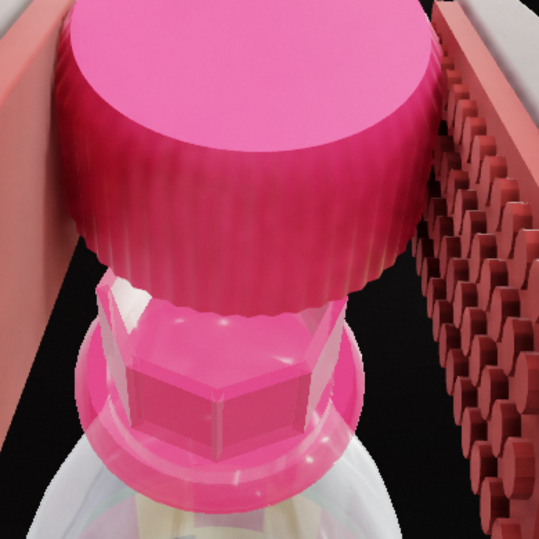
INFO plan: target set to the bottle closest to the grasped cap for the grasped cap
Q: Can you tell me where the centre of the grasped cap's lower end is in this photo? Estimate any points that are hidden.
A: (246, 177)
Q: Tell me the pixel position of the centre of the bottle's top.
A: (222, 292)
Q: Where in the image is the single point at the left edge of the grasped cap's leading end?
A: (66, 171)
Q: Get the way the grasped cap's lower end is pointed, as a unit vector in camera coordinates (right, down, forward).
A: [-0.06, 0.66, 0.75]
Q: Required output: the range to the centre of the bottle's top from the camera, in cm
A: 12.3 cm
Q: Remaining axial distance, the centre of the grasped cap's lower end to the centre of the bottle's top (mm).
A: 21.0 mm
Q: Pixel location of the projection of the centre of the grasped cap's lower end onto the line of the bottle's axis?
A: (225, 153)
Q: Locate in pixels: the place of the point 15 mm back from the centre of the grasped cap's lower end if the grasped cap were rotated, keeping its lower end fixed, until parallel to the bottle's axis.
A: (251, 49)
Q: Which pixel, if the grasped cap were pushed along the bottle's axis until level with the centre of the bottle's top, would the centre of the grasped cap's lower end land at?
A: (240, 314)
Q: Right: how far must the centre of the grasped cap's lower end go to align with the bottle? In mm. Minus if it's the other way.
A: -1.9
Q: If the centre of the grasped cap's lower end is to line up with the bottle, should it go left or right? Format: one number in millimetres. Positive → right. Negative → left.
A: -1.9
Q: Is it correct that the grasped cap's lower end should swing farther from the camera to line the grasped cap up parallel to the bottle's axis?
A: yes
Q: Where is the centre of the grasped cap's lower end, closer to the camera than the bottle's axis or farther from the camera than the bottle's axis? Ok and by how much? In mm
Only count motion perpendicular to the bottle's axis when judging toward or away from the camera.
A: closer, 2.6 mm
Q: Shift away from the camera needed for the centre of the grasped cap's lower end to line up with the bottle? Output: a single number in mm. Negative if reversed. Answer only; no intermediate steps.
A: +2.6
